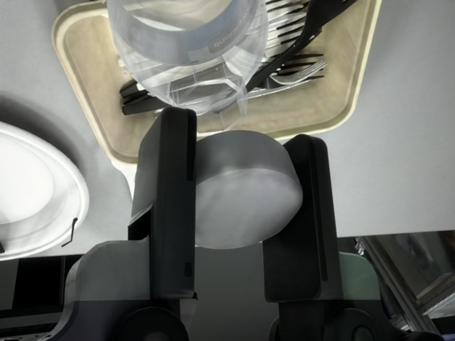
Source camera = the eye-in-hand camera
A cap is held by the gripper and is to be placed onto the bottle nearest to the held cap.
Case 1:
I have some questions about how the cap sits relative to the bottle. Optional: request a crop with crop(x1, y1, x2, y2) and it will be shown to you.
crop(90, 20, 370, 300)
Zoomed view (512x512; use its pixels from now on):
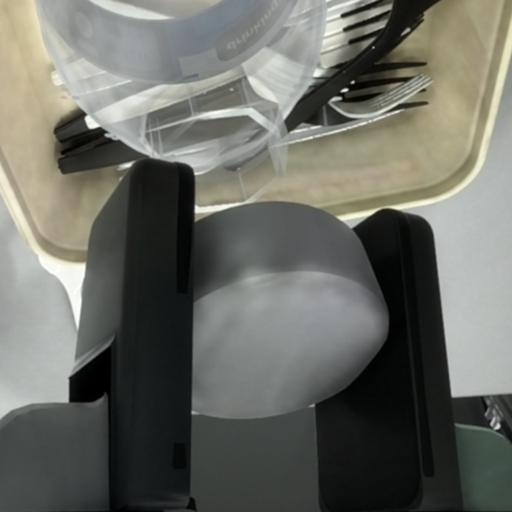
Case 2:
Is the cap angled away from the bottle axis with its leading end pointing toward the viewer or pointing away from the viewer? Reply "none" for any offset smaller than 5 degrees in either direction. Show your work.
Leading end at (254, 282)
10 mm back along its center line: (269, 342)
If it were straight, that would be at (270, 345)
The difference has a component of 2.5 px toward the viewer
At about 4.41 px/mm, that's 2.5 / 4.41 = 0.6 mm
Its back end leans asin(0.6 / 10) = 3° that way, so its leading end points away from the viewer
Answer: none
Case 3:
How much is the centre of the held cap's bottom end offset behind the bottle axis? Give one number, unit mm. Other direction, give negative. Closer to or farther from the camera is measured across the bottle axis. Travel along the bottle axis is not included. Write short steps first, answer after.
Leading end at (254, 282), bottle at (222, 163)
Gap along the axis ≈ 33.9 mm
Pushed straight on, it lands at (213, 118)
Its miss has a component of 46.2 px toward the viewer
Scale that way ≈ 4.63 px/mm
Offset = 46.2 / 4.63 = 10.0 mm
Answer: -10.0
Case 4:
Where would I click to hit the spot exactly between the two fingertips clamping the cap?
(260, 219)
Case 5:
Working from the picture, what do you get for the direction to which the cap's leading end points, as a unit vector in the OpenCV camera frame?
[-0.18, -0.73, 0.66]
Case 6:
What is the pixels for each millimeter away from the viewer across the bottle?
4.3
